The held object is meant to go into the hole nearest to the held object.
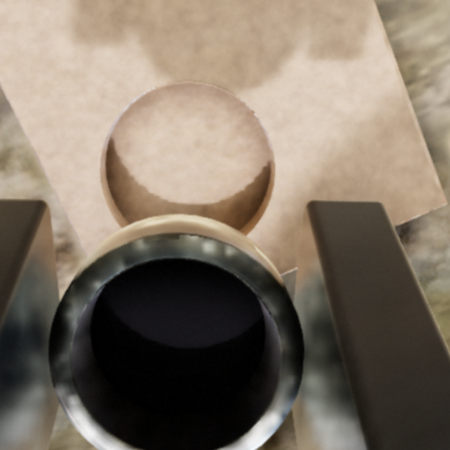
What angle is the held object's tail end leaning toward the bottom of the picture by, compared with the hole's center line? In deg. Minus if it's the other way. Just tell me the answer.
0

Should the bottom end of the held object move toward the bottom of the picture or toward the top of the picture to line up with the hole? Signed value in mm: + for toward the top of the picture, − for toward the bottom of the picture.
12.3
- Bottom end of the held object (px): [178, 325]
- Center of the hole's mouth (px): [187, 172]
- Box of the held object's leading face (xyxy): [66, 213, 291, 428]
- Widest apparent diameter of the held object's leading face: 226 px
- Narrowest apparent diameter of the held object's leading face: 214 px
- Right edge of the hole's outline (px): [275, 173]
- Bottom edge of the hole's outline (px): [187, 258]
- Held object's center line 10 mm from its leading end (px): [176, 358]
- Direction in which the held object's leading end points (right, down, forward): [0.01, -0.29, 0.96]
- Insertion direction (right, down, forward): [0.02, -0.29, 0.96]

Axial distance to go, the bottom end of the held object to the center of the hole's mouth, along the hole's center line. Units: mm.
Hard to tell when looking along the axis: roughly 29 to 41 mm. A side view would settle it.
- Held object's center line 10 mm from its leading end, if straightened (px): [175, 358]
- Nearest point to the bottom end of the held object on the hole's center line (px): [182, 210]
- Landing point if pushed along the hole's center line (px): [184, 258]
